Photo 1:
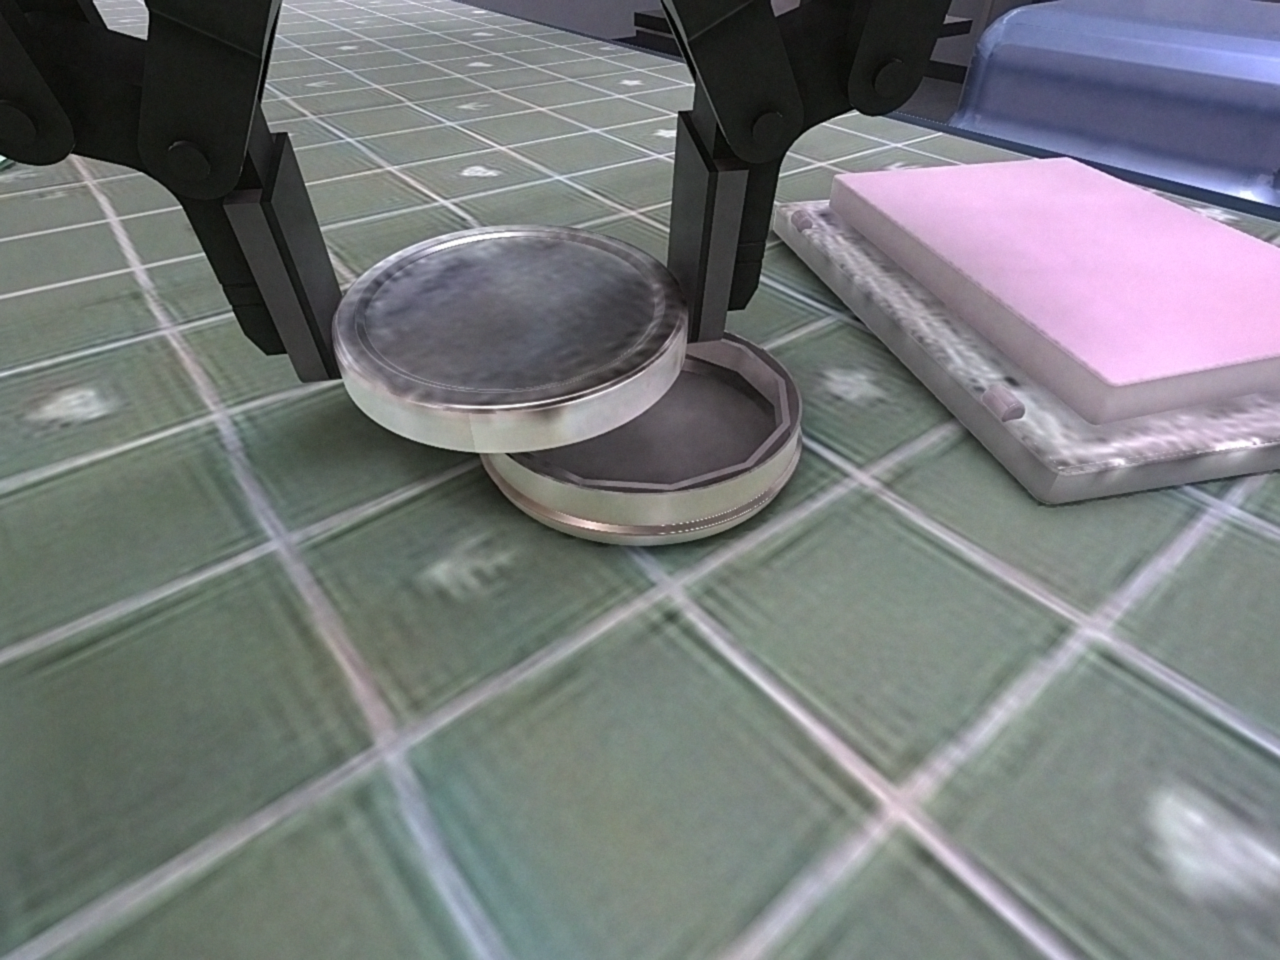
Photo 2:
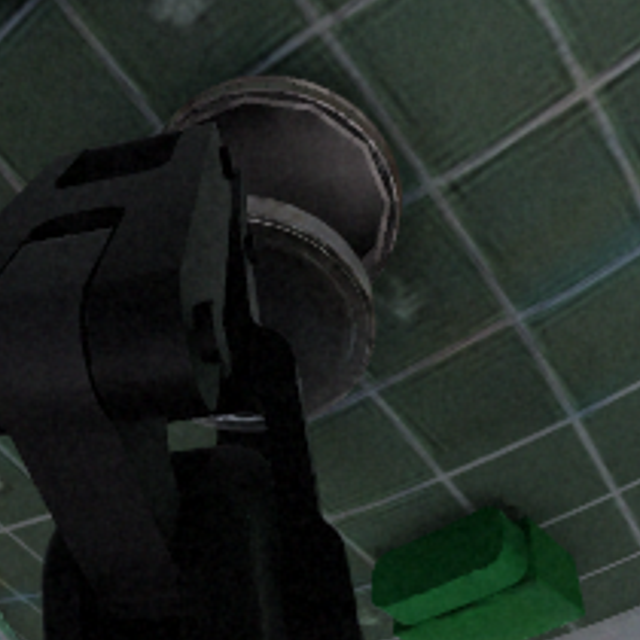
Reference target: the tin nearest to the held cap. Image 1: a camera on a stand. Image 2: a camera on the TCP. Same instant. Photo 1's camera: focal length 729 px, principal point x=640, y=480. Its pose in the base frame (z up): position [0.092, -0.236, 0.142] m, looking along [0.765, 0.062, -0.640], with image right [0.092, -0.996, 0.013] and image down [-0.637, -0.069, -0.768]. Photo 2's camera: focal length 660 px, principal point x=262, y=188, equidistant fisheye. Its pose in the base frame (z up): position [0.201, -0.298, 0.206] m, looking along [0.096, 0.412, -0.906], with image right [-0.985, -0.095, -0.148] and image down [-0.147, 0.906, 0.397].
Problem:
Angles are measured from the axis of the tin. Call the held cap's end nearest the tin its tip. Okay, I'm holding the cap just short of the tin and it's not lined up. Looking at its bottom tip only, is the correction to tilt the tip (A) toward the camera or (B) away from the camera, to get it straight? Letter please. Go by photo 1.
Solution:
A
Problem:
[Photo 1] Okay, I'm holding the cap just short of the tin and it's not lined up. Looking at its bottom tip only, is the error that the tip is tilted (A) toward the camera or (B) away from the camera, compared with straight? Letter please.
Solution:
B
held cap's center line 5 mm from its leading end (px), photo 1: x=515, y=318
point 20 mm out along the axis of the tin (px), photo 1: x=642, y=297
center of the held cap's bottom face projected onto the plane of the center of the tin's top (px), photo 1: x=521, y=375
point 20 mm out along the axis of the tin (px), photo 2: x=253, y=255
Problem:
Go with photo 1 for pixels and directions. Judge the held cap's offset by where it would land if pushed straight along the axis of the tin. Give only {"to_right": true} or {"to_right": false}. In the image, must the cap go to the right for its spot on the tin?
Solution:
{"to_right": true}
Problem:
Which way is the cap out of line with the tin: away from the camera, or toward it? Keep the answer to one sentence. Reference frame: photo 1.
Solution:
It is out of line away from the camera.
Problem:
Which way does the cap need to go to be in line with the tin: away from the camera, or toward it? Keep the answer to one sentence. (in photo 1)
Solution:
It needs to go toward the camera.
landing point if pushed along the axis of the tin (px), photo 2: x=245, y=298
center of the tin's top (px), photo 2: x=266, y=215
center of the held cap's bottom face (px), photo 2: x=240, y=314
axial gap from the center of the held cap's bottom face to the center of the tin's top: 7.9 mm
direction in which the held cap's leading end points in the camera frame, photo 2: [0.07, -0.40, 0.91]
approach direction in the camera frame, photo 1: [-0.01, 0.77, 0.64]
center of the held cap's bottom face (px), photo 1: x=517, y=340
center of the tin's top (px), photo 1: x=640, y=390
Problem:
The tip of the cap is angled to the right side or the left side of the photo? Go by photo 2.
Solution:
It is angled to the left side.
